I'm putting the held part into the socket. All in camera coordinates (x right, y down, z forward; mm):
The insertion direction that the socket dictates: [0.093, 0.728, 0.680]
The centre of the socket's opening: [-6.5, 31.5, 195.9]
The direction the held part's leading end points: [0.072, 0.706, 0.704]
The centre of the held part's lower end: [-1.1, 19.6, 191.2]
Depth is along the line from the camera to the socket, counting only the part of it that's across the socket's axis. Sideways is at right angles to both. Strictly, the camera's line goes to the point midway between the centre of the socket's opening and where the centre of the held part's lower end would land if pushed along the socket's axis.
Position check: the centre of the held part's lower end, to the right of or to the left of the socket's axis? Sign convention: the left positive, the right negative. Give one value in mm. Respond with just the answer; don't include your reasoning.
-7.1
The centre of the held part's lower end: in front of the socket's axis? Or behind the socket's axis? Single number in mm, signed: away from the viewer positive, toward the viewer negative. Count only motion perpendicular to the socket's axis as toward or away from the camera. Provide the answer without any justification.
3.7
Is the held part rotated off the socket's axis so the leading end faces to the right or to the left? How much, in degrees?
1° left
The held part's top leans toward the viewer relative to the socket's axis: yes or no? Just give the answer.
Yes
